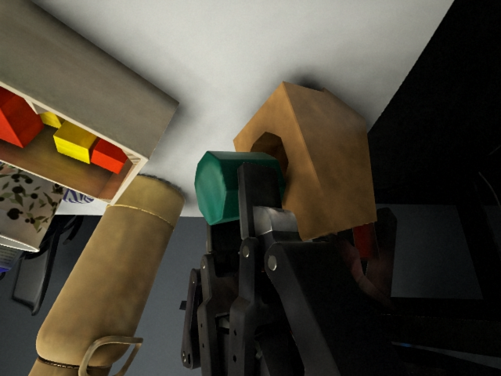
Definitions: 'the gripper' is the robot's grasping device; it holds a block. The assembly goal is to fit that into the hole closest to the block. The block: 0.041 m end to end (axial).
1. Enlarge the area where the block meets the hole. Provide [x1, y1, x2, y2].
[160, 110, 320, 270]
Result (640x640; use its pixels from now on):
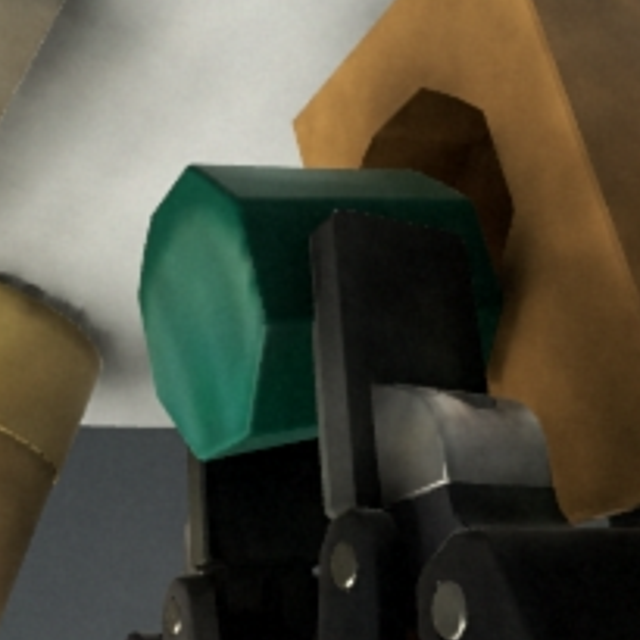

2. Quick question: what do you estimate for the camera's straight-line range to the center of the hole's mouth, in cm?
15.7 cm

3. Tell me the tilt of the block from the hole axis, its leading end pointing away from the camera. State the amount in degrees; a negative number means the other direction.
0

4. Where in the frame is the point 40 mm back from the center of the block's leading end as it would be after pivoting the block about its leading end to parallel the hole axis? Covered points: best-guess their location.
(193, 309)

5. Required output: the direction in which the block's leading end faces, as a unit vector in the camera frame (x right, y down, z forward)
[0.82, -0.06, 0.57]

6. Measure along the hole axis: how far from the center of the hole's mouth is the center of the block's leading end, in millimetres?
3 mm

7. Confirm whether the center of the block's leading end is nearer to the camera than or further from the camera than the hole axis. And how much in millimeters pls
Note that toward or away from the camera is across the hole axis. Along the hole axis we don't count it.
Nearer, 3 mm

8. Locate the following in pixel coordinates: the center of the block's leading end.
(419, 297)

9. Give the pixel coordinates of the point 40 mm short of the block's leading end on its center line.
(194, 313)

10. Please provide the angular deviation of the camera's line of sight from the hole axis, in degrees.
52 deg

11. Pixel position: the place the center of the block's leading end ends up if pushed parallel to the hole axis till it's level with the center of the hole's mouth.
(435, 296)

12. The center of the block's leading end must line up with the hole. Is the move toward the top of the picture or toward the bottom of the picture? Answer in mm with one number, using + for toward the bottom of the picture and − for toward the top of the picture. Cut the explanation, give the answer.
-14

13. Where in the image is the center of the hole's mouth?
(422, 215)
